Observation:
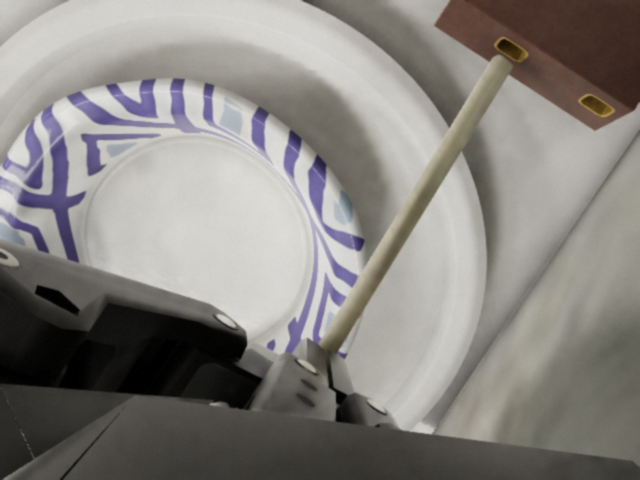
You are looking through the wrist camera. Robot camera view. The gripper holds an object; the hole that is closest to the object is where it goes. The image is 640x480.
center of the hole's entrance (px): (511,49)
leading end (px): (503,61)
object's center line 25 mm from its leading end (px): (461,130)
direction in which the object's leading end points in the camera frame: [0.53, -0.83, 0.15]
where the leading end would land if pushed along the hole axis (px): (510,49)
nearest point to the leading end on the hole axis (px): (503,61)

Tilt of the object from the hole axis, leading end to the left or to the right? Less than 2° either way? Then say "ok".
ok

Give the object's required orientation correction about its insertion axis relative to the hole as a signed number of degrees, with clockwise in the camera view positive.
-9.7°

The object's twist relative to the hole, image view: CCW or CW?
CW

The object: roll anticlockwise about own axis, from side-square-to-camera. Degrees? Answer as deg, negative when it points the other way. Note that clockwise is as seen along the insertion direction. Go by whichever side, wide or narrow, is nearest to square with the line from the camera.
-17.6

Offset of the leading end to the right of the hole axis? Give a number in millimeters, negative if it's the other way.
-0.1

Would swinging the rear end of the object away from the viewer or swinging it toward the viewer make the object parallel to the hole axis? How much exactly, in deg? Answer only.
0.3° away

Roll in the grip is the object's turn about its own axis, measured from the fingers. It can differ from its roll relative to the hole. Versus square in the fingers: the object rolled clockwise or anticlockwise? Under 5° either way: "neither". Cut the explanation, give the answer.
clockwise
